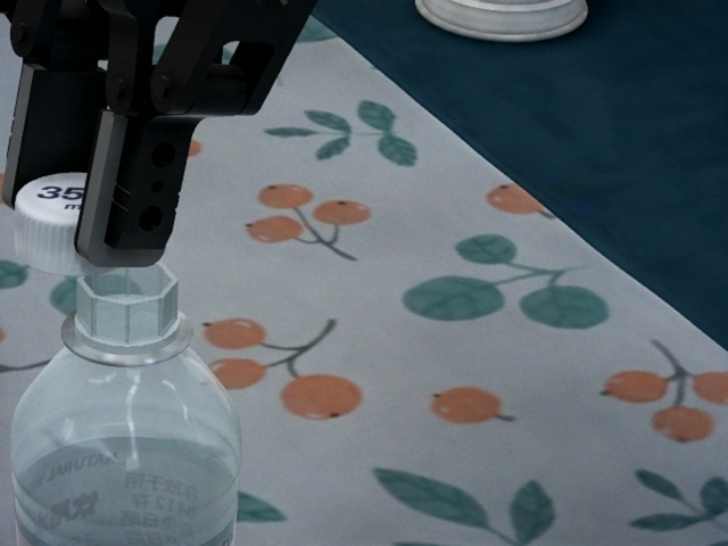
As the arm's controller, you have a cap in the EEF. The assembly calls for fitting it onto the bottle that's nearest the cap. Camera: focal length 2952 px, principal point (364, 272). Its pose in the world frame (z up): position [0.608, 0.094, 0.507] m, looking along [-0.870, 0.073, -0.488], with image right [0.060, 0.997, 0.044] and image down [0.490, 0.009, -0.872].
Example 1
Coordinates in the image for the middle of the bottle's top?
(127, 279)
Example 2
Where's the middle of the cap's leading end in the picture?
(75, 249)
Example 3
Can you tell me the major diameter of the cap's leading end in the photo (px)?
121 px
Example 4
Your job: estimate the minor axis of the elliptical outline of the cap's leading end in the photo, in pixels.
54 px
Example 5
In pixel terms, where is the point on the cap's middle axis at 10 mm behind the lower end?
(75, 212)
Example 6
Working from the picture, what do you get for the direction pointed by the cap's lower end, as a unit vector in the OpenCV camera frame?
[-0.04, 0.89, 0.45]
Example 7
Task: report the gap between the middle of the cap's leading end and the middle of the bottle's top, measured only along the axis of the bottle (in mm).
3.0 mm
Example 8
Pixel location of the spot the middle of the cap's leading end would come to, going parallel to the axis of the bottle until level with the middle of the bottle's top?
(76, 260)
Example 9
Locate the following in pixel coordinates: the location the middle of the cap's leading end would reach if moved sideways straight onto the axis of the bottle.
(127, 268)
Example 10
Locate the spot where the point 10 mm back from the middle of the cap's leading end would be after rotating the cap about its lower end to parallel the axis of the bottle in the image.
(75, 213)
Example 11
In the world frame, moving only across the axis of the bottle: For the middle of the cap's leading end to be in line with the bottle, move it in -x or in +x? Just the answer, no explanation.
+x
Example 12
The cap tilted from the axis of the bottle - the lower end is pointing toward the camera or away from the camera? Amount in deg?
toward, 2°
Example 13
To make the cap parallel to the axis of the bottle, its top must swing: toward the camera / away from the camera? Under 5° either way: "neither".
neither
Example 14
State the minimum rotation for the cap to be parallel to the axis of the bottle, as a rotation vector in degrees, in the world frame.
[0, 2, 0]
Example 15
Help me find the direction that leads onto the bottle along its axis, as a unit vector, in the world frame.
[0.00, 0.00, -1.00]
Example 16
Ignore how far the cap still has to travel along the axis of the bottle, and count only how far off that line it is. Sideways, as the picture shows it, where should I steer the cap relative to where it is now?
Further right
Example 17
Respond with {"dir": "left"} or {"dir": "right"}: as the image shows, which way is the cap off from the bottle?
{"dir": "left"}
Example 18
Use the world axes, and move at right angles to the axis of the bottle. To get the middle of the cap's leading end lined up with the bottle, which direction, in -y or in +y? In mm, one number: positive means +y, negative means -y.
12.7
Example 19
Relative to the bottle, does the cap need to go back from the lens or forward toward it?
Forward toward the lens, 9.7 mm.
